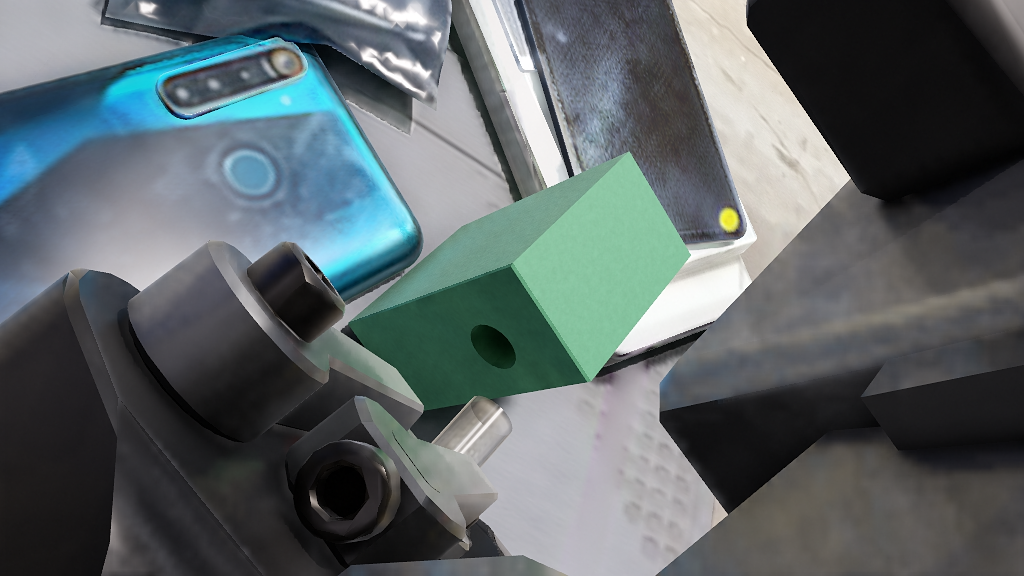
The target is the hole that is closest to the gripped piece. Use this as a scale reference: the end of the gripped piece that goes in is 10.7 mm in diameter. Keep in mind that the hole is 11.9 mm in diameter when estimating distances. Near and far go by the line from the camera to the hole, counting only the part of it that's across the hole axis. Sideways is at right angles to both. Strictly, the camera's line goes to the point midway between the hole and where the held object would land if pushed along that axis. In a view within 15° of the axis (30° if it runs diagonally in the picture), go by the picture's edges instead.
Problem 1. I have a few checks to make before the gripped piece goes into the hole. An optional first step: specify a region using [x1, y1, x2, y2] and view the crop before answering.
[420, 250, 640, 470]
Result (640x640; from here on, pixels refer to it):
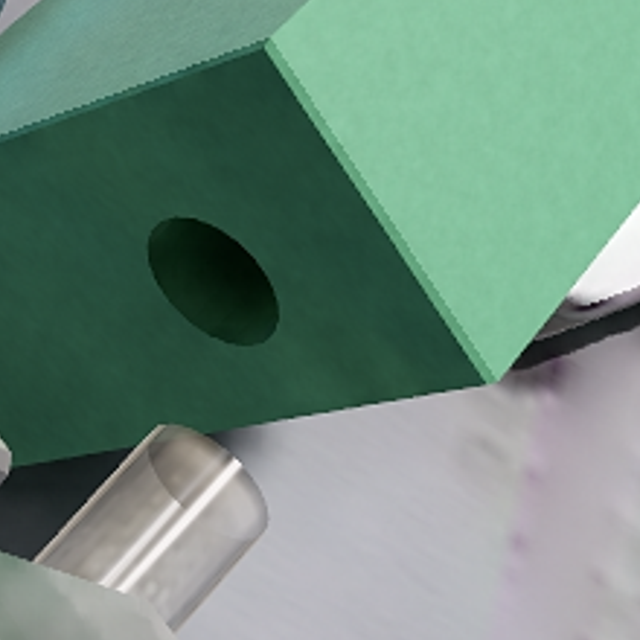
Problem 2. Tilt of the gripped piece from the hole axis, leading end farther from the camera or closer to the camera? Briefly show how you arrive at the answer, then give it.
If it were straight, the gripped piece would be seen about 59° from end-on
It's seen about 62° from end-on
Its tail end leans 62 - 59 = 3° farther from the camera, so its leading end points closer to the camera
Answer: closer
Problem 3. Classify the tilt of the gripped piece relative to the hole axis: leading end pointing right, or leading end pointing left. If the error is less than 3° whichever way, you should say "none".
none
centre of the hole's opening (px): [212, 282]
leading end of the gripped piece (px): [207, 482]
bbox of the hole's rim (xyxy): [148, 217, 278, 346]
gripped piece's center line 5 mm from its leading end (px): [165, 530]
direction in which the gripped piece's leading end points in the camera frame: [0.58, -0.57, 0.58]
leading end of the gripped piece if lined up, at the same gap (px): [105, 393]
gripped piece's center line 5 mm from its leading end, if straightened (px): [166, 529]
